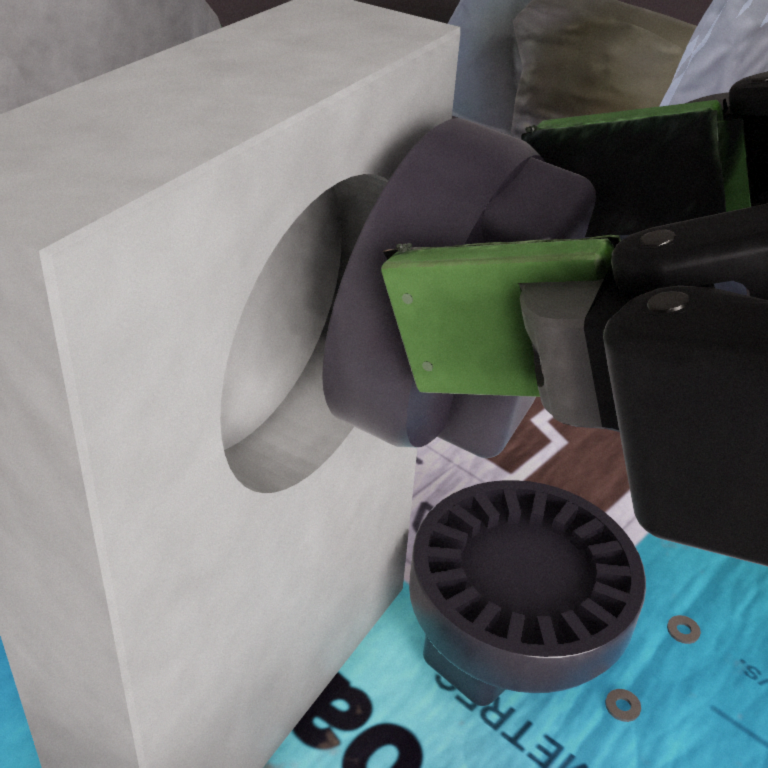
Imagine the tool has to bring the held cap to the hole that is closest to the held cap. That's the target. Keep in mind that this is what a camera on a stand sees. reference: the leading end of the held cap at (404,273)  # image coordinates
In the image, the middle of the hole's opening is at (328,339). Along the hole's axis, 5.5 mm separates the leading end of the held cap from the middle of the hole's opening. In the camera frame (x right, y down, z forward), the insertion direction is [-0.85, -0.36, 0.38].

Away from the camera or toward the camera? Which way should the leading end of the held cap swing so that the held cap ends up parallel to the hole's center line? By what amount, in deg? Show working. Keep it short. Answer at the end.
Leading end at (404,273)
10 mm back along its center line: (450,293)
If it were straight, that would be at (449,290)
The difference has a component of 1.9 px away from the camera
At about 1.88 px/mm, that's 1.9 / 1.88 = 1.0 mm
Its back end leans asin(1.0 / 10) = 6° that way, so its leading end points toward the camera
Answer: Away, 6°
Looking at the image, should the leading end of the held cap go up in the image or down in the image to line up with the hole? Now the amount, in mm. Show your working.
Leading end at (404,273), hole at (328,339)
Gap along the axis ≈ 5.5 mm
Pushed straight in, it lands at (381,265)
Its miss has a component of 88.1 px up in the image
Scale that way ≈ 5.21 px/mm
Offset = 88.1 / 5.21 = 16.9 mm
Answer: Down, 16.9 mm
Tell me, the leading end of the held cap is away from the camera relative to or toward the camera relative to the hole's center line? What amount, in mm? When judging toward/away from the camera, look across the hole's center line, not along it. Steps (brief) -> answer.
Leading end at (404,273), hole at (328,339)
Gap along the axis ≈ 5.5 mm
Pushed straight in, it lands at (381,265)
Its miss has a component of 22.4 px away from the camera
Scale that way ≈ 2.28 px/mm
Offset = 22.4 / 2.28 = 9.8 mm
Answer: Away, 9.8 mm
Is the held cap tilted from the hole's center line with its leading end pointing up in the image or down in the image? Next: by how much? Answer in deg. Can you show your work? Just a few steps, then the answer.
Leading end at (404,273)
10 mm back along its center line: (450,293)
If it were straight, that would be at (449,290)
The difference has a component of 1.9 px down in the image
At about 5.26 px/mm, that's 1.9 / 5.26 = 0.4 mm
Its back end leans asin(0.4 / 10) = 2° that way, so its leading end points up in the image
Answer: Up, 2°
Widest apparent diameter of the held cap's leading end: 325 px
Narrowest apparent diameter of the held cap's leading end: 100 px
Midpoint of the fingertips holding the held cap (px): (459,244)
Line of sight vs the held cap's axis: 72°
